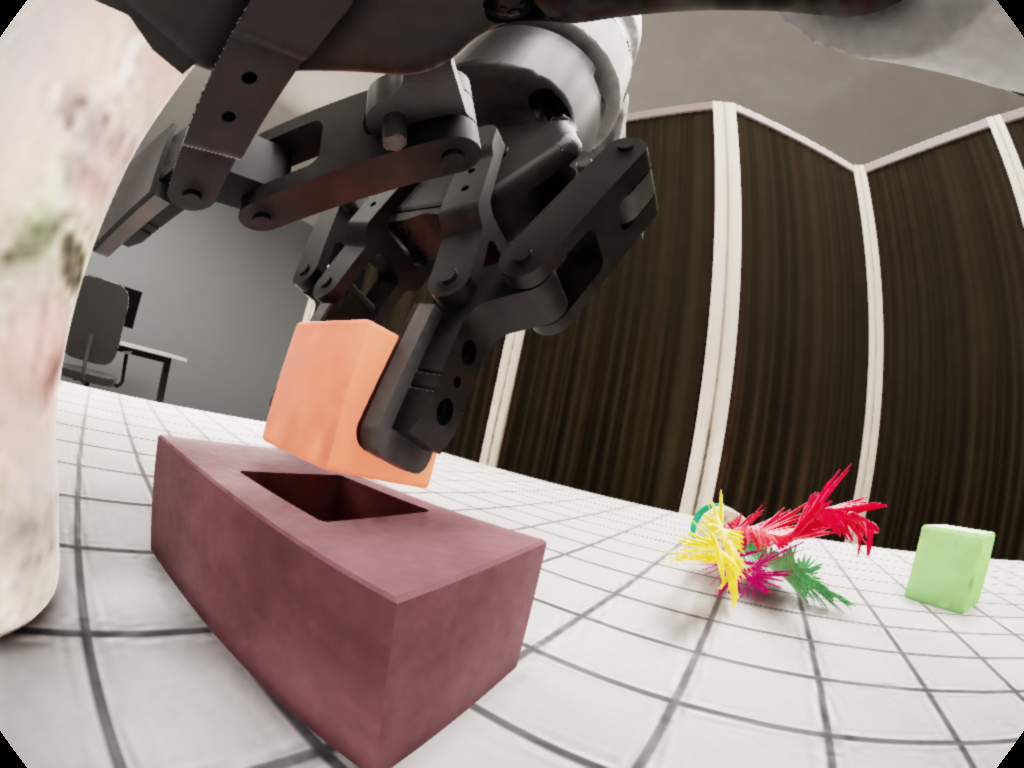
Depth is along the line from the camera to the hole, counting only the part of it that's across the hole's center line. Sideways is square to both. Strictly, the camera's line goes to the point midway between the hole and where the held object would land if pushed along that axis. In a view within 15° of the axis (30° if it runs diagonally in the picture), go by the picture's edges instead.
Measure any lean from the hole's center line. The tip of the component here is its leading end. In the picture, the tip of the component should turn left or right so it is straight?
right
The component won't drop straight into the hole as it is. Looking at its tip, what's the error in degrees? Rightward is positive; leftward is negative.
-4°
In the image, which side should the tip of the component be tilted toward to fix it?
Right
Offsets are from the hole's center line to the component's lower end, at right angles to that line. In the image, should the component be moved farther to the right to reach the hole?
No
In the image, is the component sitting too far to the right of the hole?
Yes
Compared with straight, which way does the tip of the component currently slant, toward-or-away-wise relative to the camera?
Toward the camera
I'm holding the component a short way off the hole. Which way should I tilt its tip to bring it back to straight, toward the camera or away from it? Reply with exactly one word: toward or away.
away
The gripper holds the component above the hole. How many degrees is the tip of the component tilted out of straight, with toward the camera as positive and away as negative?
+5°
